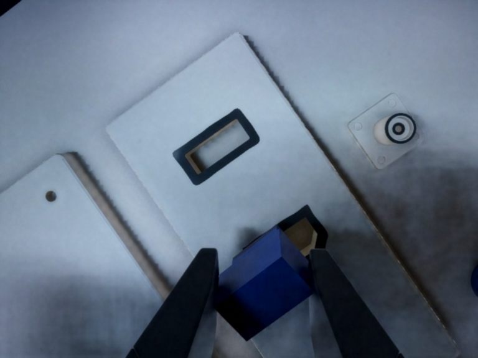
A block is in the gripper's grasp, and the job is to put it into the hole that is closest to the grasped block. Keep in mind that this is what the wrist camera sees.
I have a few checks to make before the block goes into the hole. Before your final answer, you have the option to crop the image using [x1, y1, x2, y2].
[150, 130, 350, 330]
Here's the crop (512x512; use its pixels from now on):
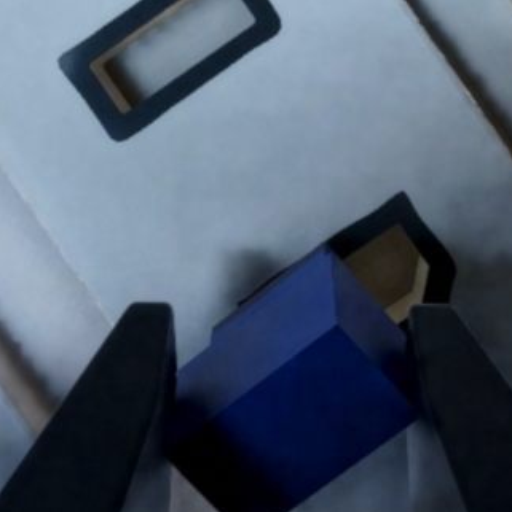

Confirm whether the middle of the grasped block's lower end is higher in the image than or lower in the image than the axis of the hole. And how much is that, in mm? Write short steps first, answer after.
Leading end at [290, 310], hole at [356, 301]
Gap along the axis ≈ 4.5 mm
Pushed straight in, it lands at [290, 302]
Its miss has a component of 1.4 px down in the image
Scale that way ≈ 8.48 px/mm
Offset = 1.4 / 8.48 = 0.2 mm
So: lower, 0.2 mm

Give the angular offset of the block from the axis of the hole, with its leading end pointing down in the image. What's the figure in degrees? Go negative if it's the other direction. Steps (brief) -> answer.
Leading end at [290, 310]
20 mm back along its center line: [290, 398]
If it were straight, that would be at [287, 351]
The difference has a component of 48.3 px down in the image
At about 10.21 px/mm, that's 48.3 / 10.21 = 4.7 mm
Its rear end leans asin(4.7 / 20) = 14° that way, so its leading end points up in the image
So: -14
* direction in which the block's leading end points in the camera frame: [0.05, -0.28, 0.96]
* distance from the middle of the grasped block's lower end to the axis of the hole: 7.7 mm
